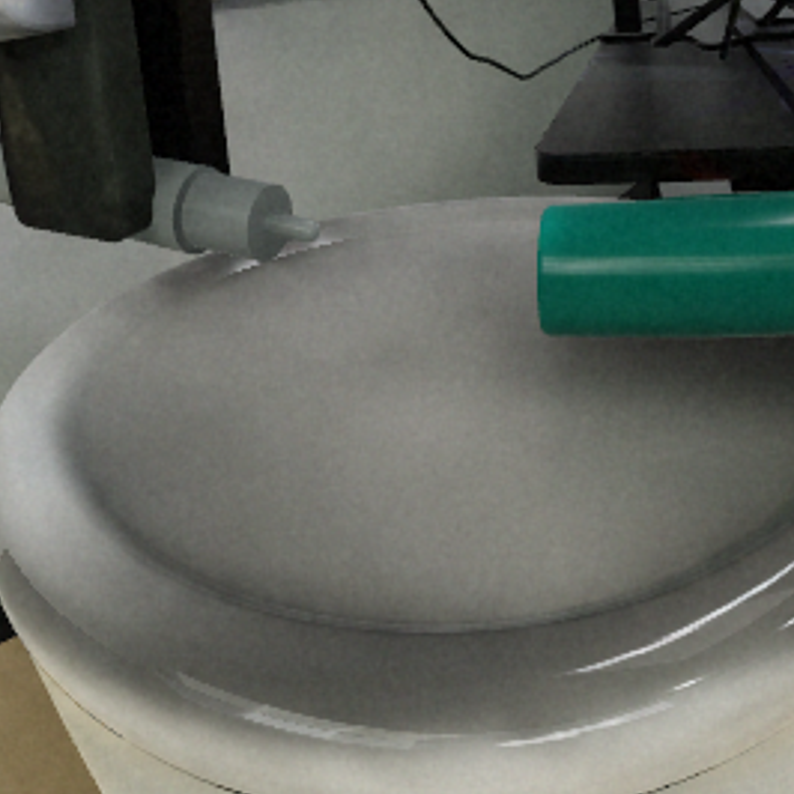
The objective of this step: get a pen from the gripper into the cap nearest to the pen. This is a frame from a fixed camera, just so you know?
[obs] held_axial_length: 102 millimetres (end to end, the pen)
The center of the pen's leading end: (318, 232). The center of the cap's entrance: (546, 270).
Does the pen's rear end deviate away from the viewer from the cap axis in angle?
Yes
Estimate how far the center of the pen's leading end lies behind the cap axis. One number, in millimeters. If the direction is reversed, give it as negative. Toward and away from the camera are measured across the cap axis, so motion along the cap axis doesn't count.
7
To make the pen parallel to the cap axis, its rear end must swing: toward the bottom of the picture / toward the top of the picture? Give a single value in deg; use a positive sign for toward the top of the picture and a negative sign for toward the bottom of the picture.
-10
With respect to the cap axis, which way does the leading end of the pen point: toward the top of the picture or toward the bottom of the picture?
Down
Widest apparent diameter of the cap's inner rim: 114 px
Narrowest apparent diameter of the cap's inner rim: 15 px
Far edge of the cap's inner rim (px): (553, 269)
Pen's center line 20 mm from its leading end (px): (183, 205)
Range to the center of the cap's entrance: 7.9 cm
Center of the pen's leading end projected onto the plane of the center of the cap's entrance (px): (554, 230)
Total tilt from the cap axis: 11°
